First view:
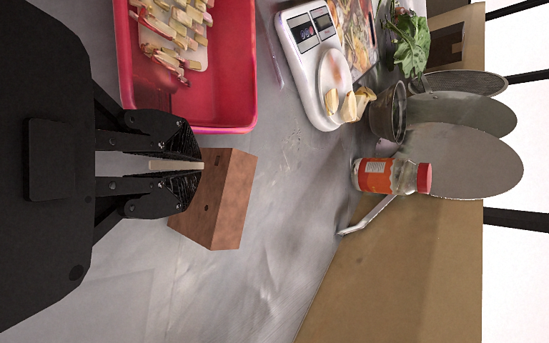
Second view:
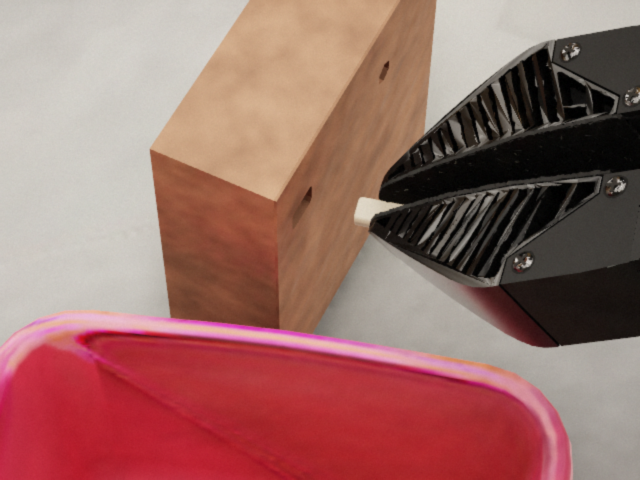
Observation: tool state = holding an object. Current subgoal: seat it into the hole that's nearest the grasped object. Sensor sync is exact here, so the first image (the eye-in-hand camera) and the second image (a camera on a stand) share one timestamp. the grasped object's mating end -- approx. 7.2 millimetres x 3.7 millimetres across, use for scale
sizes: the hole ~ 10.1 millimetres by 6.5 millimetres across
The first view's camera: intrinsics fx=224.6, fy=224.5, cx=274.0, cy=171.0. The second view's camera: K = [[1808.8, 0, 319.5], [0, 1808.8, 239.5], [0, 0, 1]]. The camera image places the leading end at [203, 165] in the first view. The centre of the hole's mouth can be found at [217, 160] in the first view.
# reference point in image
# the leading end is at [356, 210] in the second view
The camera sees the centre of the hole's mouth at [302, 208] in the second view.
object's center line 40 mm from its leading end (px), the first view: [157, 165]
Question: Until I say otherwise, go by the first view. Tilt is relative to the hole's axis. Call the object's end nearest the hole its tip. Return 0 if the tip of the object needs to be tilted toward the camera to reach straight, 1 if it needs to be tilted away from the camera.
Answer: 0
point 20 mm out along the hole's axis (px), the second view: [379, 240]
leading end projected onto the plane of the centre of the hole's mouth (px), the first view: [212, 168]
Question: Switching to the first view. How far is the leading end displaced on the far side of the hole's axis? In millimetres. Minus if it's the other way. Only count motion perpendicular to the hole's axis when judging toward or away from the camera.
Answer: 3.4
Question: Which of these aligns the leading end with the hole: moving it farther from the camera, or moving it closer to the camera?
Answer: closer
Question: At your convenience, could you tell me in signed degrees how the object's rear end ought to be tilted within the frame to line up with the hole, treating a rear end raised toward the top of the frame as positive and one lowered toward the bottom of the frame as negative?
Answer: +12°
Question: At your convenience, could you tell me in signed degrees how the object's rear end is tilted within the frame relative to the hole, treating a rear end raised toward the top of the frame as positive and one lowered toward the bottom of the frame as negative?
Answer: -12°
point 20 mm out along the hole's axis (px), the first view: [198, 155]
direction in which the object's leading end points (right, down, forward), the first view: [0.65, -0.01, 0.76]
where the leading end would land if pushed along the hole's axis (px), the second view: [316, 194]
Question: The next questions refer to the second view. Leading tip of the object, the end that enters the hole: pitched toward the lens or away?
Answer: Toward the lens
